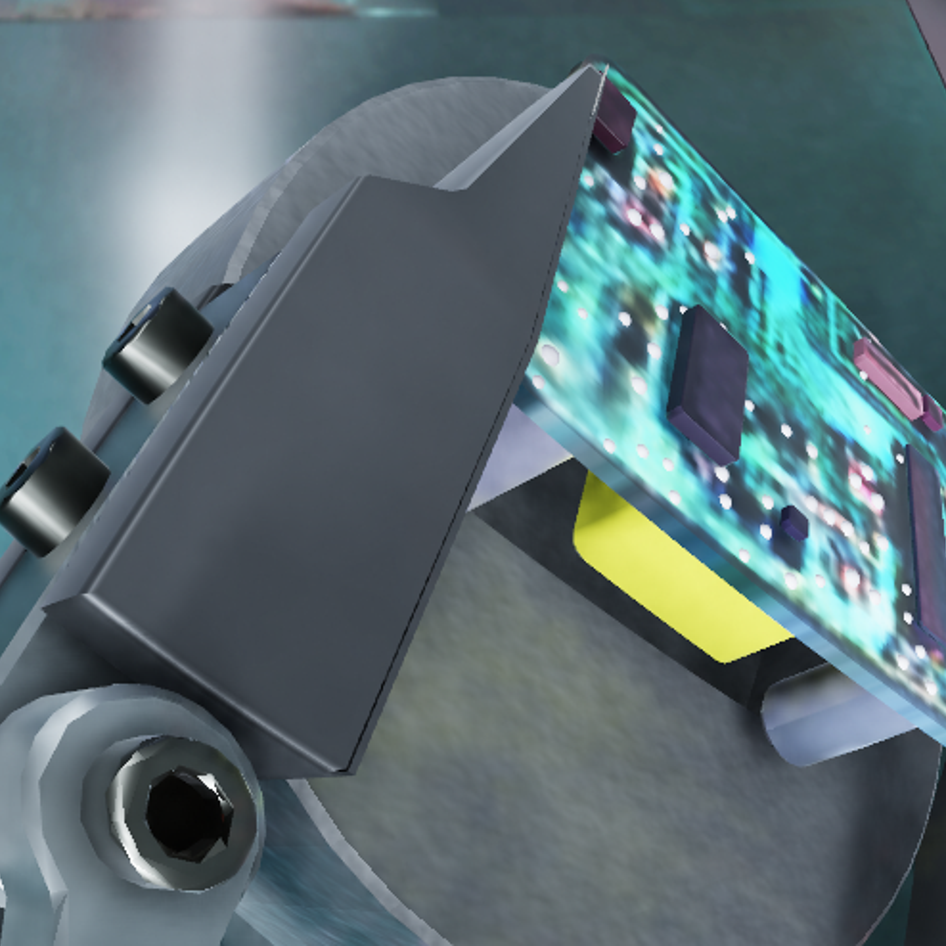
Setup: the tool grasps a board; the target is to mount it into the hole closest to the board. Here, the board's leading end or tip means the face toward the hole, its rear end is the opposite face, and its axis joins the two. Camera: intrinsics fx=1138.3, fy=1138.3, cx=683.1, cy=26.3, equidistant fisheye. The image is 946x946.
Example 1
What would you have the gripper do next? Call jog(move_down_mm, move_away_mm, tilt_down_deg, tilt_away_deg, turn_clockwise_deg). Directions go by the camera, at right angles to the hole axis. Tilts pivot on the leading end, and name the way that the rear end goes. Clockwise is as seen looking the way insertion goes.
jog(0.3, 12.3, 4, -5, 0)
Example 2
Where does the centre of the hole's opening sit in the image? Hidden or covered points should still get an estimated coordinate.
[673, 518]
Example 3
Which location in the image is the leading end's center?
[634, 529]
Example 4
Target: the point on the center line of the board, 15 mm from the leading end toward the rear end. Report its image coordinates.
[766, 464]
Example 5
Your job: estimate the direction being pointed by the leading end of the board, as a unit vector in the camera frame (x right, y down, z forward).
[-0.76, 0.56, 0.33]
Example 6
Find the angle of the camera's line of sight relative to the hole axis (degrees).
52
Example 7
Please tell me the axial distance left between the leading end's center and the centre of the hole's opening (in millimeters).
5
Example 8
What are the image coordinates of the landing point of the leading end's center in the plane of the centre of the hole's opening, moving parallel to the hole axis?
[595, 543]
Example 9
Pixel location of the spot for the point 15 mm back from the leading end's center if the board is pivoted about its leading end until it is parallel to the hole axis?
[763, 480]
